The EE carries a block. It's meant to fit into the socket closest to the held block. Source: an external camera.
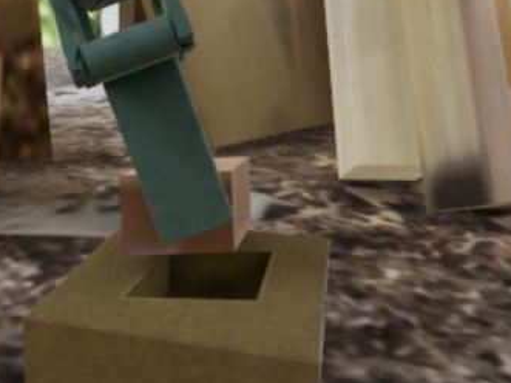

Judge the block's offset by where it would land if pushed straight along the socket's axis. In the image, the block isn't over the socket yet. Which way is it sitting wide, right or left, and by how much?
Left, 4.5 mm
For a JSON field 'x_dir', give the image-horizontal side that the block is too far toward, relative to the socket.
left
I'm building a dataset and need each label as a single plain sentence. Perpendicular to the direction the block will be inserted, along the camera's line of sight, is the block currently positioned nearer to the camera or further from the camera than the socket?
It is positioned further from the camera.
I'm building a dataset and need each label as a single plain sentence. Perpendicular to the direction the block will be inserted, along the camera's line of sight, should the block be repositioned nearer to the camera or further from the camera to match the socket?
It should be repositioned nearer to the camera.
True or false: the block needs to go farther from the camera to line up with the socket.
False
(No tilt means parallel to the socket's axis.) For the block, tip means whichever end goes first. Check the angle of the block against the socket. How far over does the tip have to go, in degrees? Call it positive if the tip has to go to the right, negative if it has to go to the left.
-3.4°
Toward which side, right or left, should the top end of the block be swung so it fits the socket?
right
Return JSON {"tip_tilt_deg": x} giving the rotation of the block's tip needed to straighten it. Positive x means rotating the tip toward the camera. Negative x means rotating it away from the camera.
{"tip_tilt_deg": -5.9}
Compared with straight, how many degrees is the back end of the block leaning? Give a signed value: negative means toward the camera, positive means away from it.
+5.9°
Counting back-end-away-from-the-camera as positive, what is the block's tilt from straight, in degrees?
5.9 degrees
